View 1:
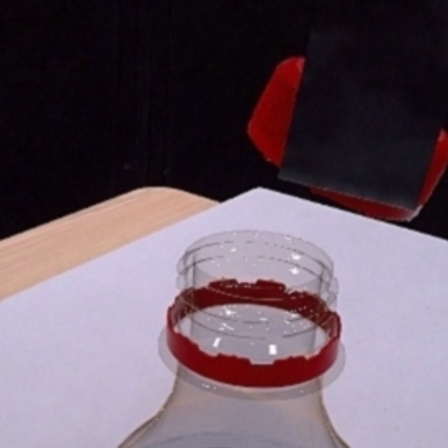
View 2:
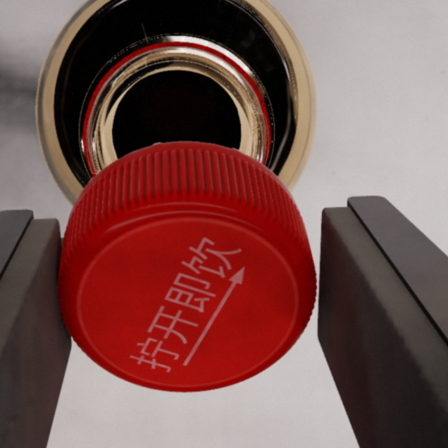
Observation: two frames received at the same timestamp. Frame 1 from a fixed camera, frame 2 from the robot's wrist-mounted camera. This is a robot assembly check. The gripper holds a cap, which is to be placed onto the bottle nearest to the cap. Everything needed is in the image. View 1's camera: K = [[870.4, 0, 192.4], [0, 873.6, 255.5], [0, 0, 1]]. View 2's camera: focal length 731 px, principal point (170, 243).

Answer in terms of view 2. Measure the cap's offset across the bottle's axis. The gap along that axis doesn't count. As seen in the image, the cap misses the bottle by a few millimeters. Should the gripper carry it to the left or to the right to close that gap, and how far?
To the left, 1.0 mm

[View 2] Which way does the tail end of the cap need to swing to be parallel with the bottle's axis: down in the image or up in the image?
up

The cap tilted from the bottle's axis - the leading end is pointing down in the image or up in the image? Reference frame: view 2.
up

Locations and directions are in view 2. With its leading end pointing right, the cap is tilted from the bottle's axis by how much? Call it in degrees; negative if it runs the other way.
-1

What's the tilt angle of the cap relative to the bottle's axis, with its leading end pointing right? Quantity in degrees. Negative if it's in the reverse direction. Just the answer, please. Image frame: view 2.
-1

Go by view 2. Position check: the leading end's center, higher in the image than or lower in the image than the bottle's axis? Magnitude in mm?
lower, 10.3 mm

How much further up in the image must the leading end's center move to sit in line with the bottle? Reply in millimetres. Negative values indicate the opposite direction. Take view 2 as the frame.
10.3
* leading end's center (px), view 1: (332, 169)
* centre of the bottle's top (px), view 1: (258, 258)
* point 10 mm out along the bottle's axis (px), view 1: (263, 202)
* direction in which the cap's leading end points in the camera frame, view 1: [-0.40, 0.80, 0.44]
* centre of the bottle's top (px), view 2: (176, 147)
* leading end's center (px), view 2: (184, 244)
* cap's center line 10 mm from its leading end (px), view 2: (187, 295)
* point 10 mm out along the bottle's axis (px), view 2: (176, 156)
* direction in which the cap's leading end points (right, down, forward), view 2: [-0.01, -0.58, 0.81]
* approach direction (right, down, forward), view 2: [0.01, -0.25, 0.97]
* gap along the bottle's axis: 16.7 mm
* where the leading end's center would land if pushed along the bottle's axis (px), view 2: (183, 216)
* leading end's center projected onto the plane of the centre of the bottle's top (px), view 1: (321, 265)

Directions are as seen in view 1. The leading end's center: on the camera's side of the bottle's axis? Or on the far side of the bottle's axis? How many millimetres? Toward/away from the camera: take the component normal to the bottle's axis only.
camera's side, 0.3 mm
